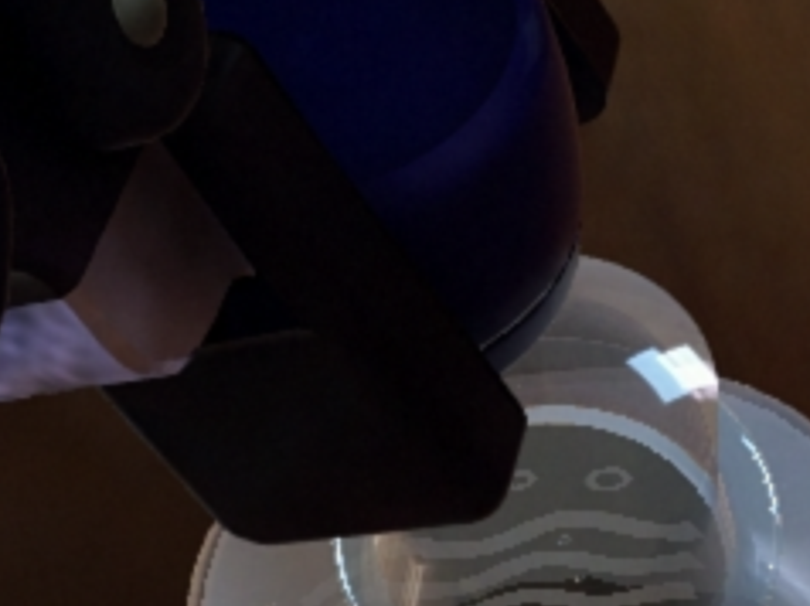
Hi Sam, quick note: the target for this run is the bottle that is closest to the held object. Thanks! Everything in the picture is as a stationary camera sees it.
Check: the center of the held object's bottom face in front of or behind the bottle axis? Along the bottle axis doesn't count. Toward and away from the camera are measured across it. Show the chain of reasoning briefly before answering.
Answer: Bottom at (375, 264), bottle at (546, 387)
Gap along the axis ≈ 3.9 mm
Pushed straight on, it lands at (380, 296)
Its miss has a component of 105.1 px away from the viewer
Scale that way ≈ 11.83 px/mm
Offset = 105.1 / 11.83 = 8.9 mm
So: behind
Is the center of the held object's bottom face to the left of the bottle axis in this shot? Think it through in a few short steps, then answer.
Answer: Bottom at (375, 264), bottle at (546, 387)
Gap along the axis ≈ 3.9 mm
Pushed straight on, it lands at (380, 296)
Its miss has a component of 157.0 px to the left
Scale that way ≈ 14.46 px/mm
Offset = 157.0 / 14.46 = 10.9 mm
So: yes
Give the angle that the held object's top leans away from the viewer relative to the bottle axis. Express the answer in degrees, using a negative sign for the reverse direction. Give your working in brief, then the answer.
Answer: If it were straight, the held object would be seen about 36° from end-on
It's seen about 41° from end-on
Its top leans 41 - 36 = 5° away from the viewer, so its bottom points toward the viewer
So: 5
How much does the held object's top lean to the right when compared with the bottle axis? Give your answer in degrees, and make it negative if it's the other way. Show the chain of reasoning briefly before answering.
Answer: Bottom at (375, 264)
20 mm back along its center line: (318, 63)
If it were straight, that would be at (349, 76)
The difference has a component of 30.5 px to the left
At about 15.94 px/mm, that's 30.5 / 15.94 = 1.9 mm
Its top leans asin(1.9 / 20) = 5° that way, so its bottom points to the right
So: -5
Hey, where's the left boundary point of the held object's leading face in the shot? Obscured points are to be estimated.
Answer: (177, 295)
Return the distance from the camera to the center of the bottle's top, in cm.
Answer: 15.2 cm
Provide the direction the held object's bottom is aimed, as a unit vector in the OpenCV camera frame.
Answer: [0.27, 0.62, 0.74]
